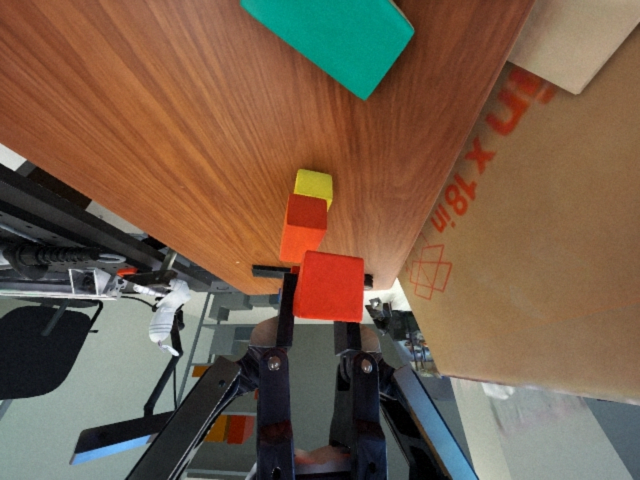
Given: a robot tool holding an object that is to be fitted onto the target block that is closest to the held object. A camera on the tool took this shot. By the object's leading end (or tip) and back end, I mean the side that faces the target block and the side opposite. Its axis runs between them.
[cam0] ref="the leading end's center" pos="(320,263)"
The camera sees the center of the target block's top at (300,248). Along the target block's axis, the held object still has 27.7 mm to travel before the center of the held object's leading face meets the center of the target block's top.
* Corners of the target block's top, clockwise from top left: (285,224), (328,231), (310,264), (278,261)
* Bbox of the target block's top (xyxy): [278, 224, 328, 264]
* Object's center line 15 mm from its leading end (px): (318,289)
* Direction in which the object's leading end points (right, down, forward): [0.08, -0.95, 0.29]
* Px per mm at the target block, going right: 1.2
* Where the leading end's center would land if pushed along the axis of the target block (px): (321,225)
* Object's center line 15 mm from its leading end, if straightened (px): (320,287)
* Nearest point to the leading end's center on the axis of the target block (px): (297,281)
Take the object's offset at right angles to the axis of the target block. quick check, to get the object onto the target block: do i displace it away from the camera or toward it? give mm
away from the camera, 34 mm
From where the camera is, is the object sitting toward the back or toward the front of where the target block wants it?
front
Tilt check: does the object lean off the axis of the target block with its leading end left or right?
Right
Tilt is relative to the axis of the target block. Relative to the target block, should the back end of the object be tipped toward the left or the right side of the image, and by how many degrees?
Toward the right side, 3 degrees
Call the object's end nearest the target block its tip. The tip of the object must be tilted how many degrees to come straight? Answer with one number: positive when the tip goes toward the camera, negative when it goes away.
-14°
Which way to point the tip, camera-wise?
Away from the camera.
